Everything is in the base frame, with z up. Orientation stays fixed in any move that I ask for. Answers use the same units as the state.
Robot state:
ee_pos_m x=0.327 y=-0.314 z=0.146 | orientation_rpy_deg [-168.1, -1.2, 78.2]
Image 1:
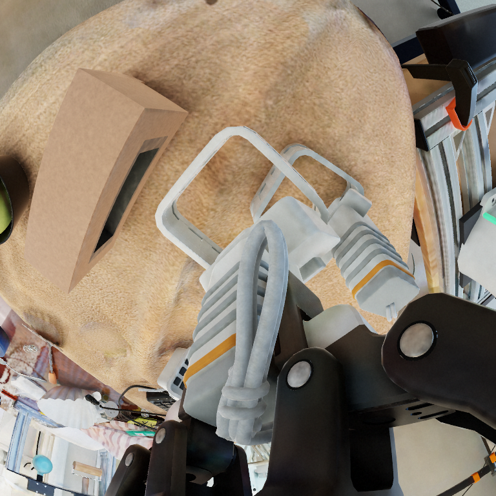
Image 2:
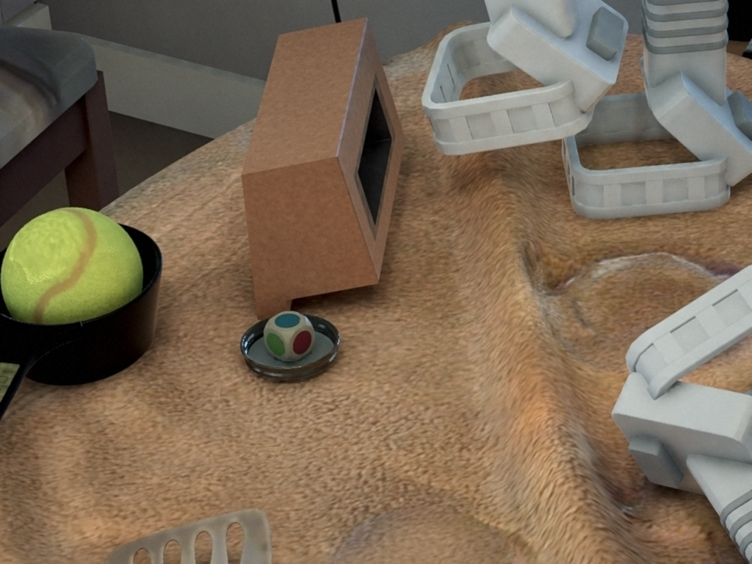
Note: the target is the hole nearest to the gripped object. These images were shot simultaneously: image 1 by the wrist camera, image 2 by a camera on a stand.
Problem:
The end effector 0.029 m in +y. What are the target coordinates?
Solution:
x=0.327 y=-0.285 z=0.146
